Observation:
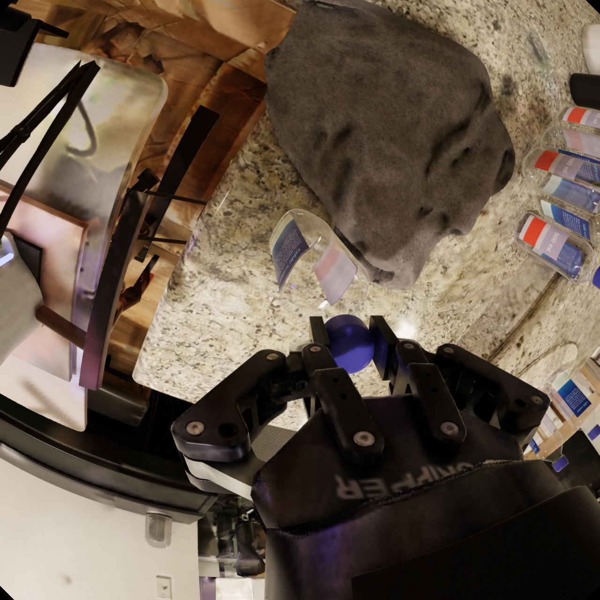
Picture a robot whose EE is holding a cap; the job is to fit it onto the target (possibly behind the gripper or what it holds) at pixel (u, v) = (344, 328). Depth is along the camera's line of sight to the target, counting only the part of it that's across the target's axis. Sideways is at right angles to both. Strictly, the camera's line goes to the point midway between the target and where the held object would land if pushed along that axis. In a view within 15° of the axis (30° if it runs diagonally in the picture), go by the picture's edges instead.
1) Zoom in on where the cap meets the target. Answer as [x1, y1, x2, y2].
[300, 290, 400, 390]
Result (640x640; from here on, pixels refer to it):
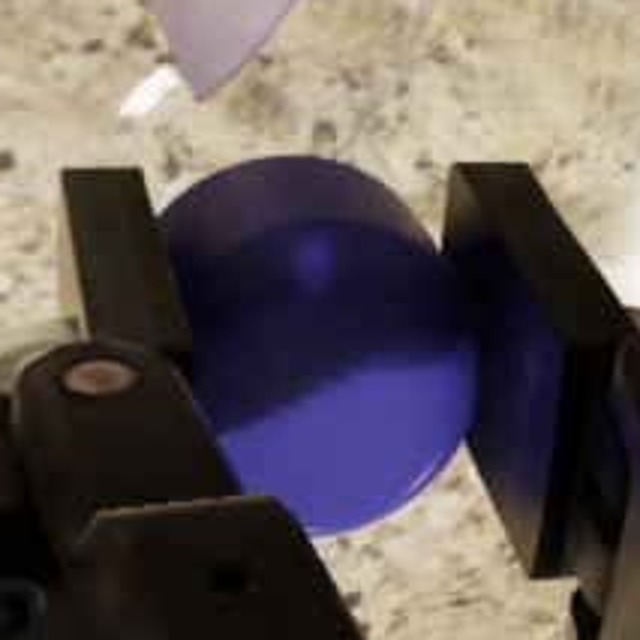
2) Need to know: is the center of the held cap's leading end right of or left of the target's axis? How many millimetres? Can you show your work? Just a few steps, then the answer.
Leading end at x=280, y=310, target at x=287, y=248
Gap along the axis ≈ 7.6 mm
Pushed straight on, it lands at x=258, y=260
Its miss has a component of 31.9 px left
Scale that way ≈ 10.24 px/mm
Offset = 31.9 / 10.24 = 3.1 mm
Answer: left, 3.1 mm
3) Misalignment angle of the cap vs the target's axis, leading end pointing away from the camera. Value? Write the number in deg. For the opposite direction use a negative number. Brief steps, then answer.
If it were straight, the cap would be seen about 44° from end-on
It's seen about 26° from end-on
Its back end leans 44 - 26 = 18° towards the camera, so its leading end points away from the camera
Answer: 18
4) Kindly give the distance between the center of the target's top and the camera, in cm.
18.0 cm
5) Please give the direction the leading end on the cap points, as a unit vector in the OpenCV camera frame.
[-0.04, -0.27, 0.96]
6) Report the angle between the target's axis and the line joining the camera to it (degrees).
42 degrees
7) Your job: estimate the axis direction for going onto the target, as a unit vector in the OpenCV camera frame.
[-0.16, -0.53, 0.83]
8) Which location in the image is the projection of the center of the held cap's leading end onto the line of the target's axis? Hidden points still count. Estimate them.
x=310, y=297
